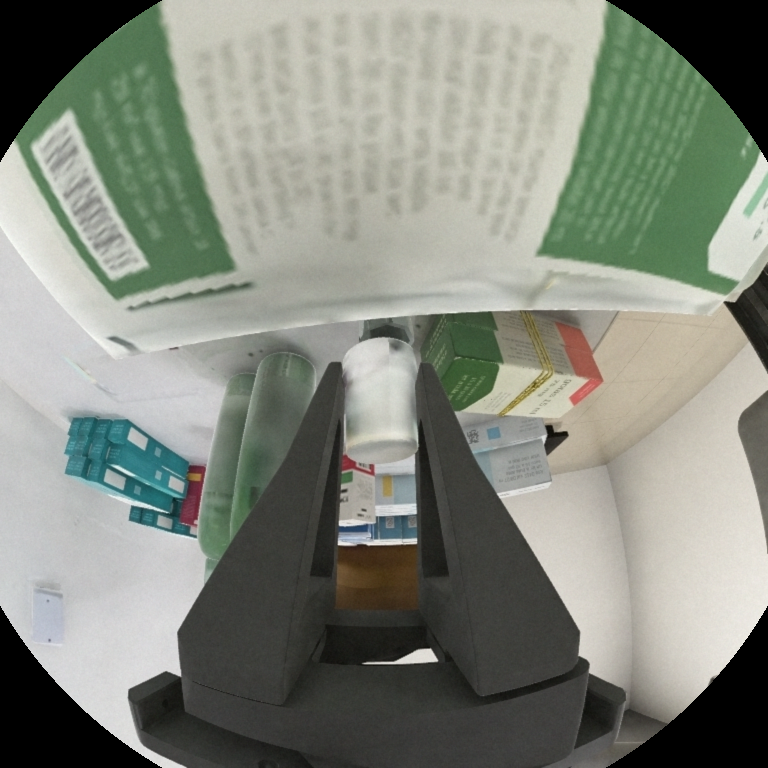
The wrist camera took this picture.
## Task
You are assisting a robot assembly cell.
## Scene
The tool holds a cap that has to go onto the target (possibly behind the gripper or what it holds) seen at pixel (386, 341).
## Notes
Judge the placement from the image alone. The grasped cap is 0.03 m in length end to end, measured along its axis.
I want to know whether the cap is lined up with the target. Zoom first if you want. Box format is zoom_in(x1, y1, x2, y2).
zoom_in(270, 310, 470, 510)
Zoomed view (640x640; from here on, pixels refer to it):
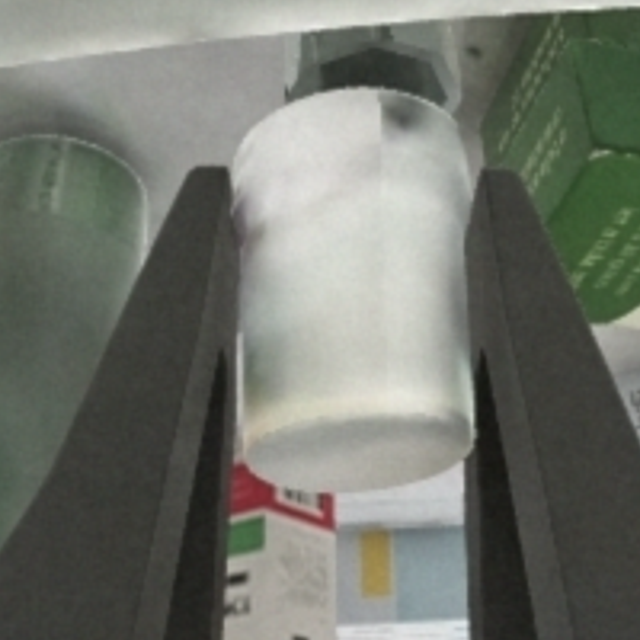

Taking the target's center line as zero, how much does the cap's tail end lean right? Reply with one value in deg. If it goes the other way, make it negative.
0
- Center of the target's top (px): (373, 100)
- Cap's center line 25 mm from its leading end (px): (355, 405)
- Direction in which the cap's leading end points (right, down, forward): [-0.03, -0.83, 0.56]
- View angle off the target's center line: 48°

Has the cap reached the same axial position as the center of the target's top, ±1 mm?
No
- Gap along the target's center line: 7 mm
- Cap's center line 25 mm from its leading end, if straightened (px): (354, 406)
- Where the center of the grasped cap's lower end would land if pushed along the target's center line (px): (346, 102)
